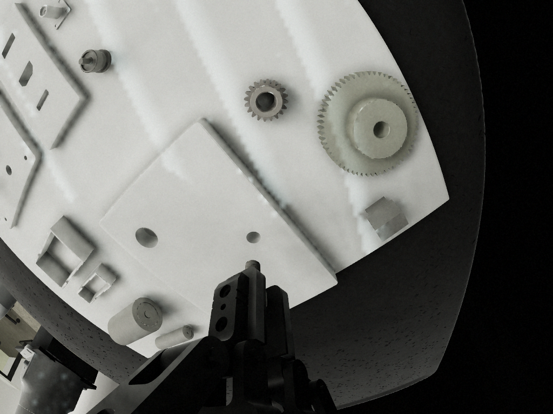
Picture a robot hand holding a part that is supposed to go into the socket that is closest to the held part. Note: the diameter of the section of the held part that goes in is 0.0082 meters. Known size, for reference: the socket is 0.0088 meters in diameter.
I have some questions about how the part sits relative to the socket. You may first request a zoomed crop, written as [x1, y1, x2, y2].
[210, 200, 310, 300]
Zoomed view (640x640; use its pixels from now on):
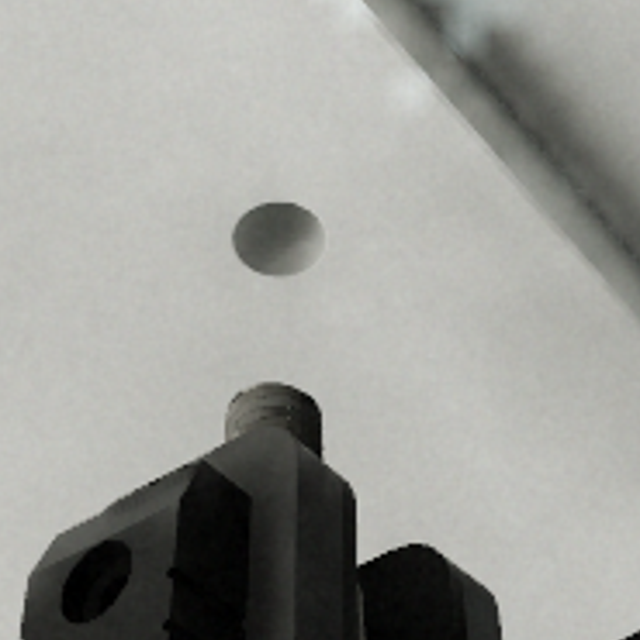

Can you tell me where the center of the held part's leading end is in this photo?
(273, 413)

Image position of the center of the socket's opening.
(279, 240)

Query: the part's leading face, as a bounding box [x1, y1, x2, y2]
[225, 378, 321, 447]

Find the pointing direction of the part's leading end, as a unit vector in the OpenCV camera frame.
[-0.08, -0.51, 0.86]

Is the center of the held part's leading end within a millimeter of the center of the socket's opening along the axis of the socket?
No

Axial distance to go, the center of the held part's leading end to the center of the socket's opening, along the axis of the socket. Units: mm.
25.5 mm

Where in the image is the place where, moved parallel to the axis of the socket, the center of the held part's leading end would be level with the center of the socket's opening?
(277, 240)

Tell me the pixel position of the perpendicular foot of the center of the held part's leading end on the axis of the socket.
(276, 413)

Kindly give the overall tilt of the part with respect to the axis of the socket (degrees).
2
